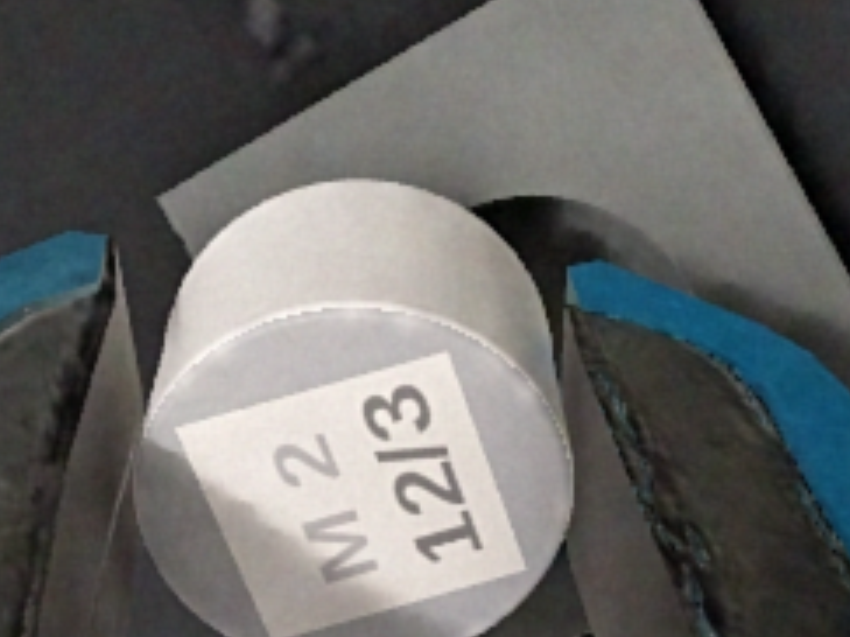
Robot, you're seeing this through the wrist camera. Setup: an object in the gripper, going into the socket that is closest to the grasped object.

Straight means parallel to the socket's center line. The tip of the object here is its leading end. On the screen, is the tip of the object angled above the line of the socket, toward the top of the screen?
Yes

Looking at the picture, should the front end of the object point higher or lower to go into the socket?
lower

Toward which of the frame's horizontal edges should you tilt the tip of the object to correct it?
Toward the bottom edge

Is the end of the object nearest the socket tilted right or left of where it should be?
left

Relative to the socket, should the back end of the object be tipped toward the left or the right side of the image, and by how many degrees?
Toward the left side, 14 degrees

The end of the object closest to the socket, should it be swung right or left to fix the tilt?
It should be swung right.

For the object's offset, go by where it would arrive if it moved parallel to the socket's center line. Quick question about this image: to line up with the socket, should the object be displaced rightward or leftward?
It should be displaced rightward.

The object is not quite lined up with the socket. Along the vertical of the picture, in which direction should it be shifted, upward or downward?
Downward

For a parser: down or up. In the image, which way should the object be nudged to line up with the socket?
down
